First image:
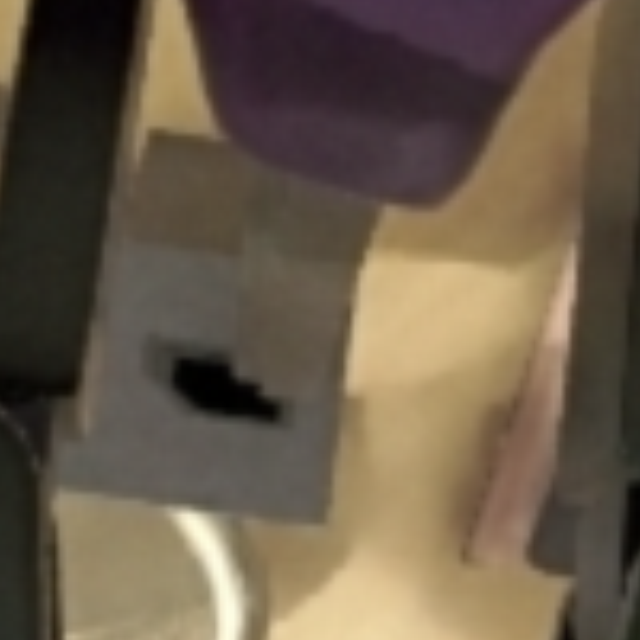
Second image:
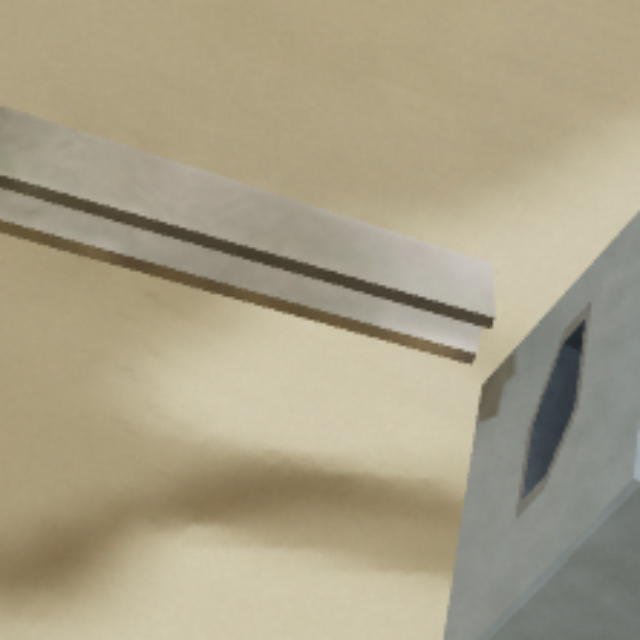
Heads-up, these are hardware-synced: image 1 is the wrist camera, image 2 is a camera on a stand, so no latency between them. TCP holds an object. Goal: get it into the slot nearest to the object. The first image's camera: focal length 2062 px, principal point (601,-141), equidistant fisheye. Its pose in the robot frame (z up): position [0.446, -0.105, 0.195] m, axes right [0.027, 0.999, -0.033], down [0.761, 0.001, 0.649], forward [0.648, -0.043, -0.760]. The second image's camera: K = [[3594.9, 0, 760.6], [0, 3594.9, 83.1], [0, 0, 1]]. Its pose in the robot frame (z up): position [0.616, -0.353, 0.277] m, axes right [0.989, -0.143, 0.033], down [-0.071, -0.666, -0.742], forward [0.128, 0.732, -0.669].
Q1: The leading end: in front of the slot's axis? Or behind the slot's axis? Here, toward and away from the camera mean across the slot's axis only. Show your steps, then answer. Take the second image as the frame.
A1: Leading end at (493,316), slot at (554,408)
Gap along the axis ≈ 6.4 mm
Pushed straight in, it lands at (560,350)
Its miss has a component of 19.9 px away from the viewer
Scale that way ≈ 3.95 px/mm
Offset = 19.9 / 3.95 = 5.0 mm
Answer: Behind
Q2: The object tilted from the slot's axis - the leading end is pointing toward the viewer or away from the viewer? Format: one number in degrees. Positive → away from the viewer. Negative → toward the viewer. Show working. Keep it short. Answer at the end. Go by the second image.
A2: If it were straight, the object would be seen about 73° from end-on
It's seen about 85° from end-on
Its tail end leans 85 - 73 = 12° away from the viewer, so its leading end points toward the viewer
Answer: -12
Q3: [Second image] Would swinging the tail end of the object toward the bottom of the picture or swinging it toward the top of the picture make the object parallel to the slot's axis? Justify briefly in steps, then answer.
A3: Leading end at (493,316)
30 mm back along its center line: (133,211)
If it were straight, that would be at (164,154)
The difference has a component of 64.8 px toward the bottom of the picture
At about 12.73 px/mm, that's 64.8 / 12.73 = 5.1 mm
Its tail end leans asin(5.1 / 30) = 10° that way, so its leading end points toward the top of the picture
Answer: Up
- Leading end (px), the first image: (275,386)
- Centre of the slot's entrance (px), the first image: (217,382)
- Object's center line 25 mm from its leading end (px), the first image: (288,310)
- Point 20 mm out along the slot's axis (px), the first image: (208,373)
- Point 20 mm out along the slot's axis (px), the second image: (336,302)
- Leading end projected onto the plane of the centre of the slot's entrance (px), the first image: (277,389)
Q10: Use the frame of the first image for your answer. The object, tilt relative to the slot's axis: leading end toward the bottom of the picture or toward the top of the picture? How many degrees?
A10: 15° down
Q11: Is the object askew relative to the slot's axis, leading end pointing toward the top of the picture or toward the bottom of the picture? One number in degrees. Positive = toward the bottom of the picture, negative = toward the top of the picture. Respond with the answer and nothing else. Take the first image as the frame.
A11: 15
